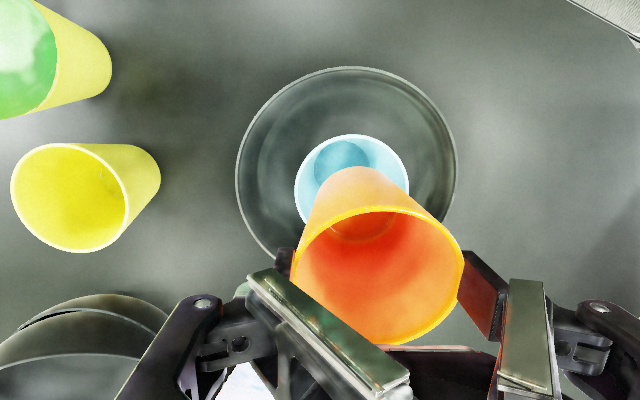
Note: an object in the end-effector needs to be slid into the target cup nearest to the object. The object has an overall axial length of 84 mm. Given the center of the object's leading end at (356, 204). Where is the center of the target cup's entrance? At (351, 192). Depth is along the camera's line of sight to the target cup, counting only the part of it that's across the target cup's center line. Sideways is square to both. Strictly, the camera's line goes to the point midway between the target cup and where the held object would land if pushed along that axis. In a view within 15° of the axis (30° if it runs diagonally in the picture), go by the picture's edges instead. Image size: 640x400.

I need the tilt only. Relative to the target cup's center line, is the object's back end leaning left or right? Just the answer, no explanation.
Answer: Left
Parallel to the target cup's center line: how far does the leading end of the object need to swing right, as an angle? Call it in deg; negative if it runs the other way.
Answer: -3.8
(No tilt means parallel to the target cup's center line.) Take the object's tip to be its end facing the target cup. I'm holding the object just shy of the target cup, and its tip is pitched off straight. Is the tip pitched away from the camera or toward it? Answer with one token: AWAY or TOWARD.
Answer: TOWARD
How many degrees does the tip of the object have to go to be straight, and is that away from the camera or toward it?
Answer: 7.1°, away from the camera
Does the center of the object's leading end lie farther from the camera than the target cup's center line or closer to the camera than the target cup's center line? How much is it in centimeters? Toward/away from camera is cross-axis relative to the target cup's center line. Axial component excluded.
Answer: 0.63 cm farther
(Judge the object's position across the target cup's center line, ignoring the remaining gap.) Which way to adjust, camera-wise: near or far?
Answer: Near.
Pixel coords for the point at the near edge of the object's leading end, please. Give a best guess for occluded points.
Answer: (340, 168)
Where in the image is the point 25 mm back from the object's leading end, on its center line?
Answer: (361, 222)
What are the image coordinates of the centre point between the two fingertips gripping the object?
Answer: (371, 259)
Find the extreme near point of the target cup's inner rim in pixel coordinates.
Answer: (330, 142)
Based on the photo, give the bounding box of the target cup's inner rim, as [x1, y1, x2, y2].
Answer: [298, 138, 405, 242]
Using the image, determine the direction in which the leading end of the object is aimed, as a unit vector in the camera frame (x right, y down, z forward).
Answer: [-0.01, -0.42, 0.91]
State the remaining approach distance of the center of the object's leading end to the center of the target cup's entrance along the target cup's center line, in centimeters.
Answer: 0.81 cm
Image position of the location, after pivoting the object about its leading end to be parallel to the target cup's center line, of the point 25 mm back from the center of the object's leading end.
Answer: (361, 217)
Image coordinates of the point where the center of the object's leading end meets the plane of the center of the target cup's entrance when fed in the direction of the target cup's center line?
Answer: (355, 201)
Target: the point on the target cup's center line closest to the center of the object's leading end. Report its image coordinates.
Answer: (353, 196)
